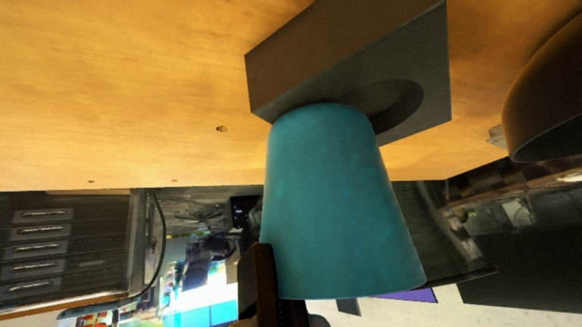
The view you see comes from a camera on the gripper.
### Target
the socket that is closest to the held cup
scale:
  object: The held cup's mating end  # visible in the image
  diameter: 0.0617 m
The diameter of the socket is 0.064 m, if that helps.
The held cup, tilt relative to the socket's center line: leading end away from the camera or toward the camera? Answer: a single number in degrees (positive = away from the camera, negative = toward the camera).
-1
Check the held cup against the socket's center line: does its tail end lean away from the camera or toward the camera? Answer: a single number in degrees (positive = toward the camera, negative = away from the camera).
-1
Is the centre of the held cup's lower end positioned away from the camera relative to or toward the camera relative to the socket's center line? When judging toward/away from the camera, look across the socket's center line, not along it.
Toward
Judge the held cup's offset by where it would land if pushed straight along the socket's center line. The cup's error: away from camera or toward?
Toward the camera.
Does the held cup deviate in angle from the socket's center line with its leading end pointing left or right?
Right
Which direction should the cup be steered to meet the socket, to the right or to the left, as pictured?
It should be steered to the right.
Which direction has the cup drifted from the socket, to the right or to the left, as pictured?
It has drifted to the left.
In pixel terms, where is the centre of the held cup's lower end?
[316, 126]
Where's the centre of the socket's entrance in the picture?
[367, 116]
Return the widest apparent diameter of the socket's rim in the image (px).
115 px
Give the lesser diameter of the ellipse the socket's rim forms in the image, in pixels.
51 px
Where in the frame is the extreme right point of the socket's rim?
[423, 99]
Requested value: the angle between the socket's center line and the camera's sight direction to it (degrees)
62 degrees
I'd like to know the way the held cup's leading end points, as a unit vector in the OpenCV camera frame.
[-0.08, -0.94, 0.33]
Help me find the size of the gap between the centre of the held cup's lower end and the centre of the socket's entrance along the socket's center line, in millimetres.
3 mm
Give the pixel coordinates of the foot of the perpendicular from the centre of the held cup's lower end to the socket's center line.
[368, 120]
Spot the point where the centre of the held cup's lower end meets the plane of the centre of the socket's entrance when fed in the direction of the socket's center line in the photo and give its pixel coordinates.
[316, 122]
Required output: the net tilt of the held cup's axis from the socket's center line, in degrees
5 degrees
